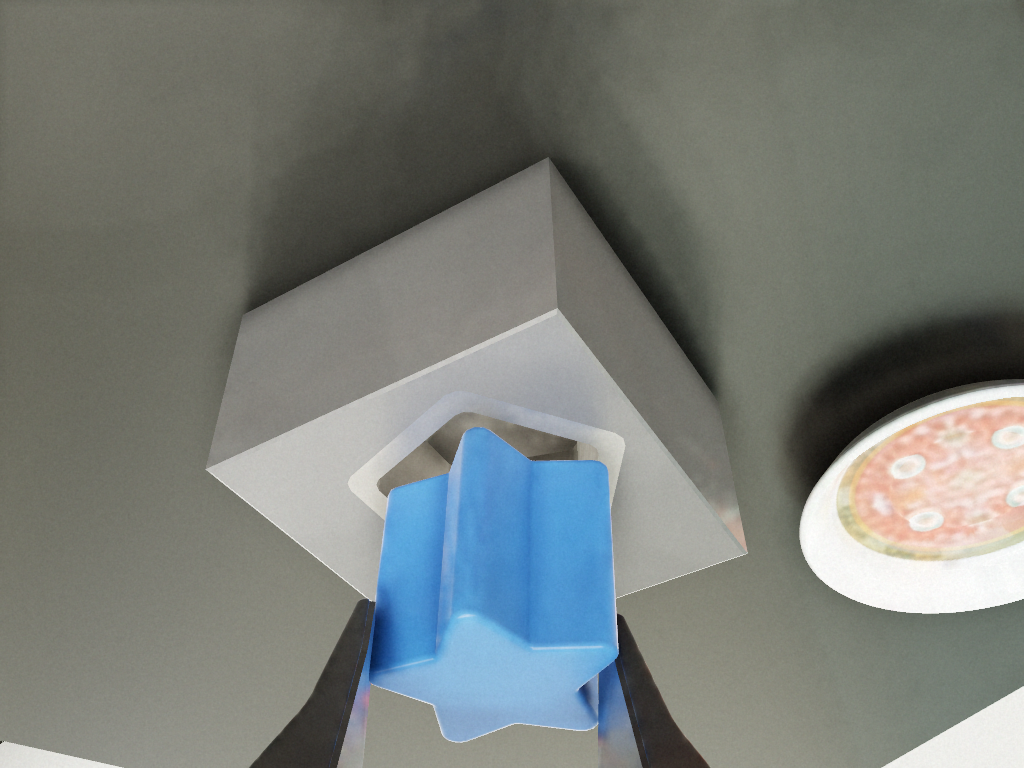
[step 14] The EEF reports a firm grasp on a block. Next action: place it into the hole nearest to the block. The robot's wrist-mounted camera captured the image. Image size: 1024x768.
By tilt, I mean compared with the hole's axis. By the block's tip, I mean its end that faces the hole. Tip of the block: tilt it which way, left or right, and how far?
2° to the left
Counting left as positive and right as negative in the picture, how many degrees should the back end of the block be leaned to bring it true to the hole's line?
-2°
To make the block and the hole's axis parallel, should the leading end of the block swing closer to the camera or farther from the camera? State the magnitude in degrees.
0 degrees
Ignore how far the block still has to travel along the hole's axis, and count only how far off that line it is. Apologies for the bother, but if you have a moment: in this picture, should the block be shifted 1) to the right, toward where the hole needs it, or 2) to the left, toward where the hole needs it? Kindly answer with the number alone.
2
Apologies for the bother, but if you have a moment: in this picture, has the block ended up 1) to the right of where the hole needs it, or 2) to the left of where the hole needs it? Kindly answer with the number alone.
1
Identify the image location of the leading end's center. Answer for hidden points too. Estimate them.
[504, 500]
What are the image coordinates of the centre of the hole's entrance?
[493, 489]
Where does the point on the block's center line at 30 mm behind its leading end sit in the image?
[500, 635]
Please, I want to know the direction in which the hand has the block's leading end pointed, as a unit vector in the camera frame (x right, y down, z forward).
[0.02, -0.71, 0.70]
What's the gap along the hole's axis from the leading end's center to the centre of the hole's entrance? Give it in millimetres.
3 mm
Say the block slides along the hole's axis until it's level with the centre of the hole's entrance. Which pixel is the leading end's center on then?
[504, 489]
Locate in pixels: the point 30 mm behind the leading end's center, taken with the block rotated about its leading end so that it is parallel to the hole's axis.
[505, 635]
